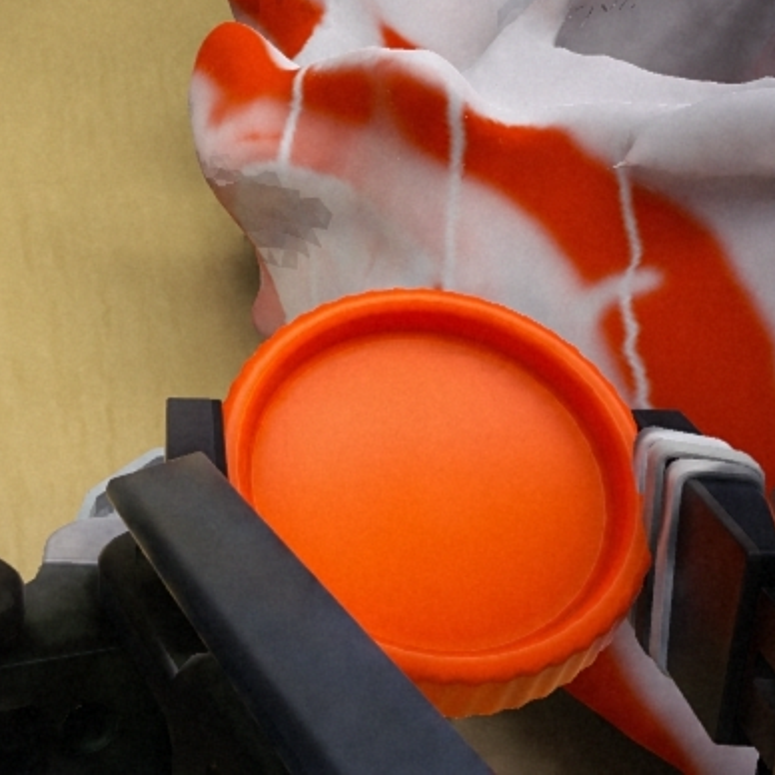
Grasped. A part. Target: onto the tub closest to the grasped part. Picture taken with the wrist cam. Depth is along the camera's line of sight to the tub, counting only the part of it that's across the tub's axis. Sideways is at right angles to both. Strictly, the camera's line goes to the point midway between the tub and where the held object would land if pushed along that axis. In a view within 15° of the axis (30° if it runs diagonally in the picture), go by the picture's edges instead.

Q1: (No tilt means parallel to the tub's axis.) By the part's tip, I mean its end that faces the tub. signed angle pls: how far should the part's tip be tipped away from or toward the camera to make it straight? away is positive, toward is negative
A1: -12°

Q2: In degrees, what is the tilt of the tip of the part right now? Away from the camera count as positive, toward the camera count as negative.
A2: +12°

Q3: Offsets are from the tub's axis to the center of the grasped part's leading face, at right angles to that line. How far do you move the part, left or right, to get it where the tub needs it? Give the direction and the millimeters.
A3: 19 mm left
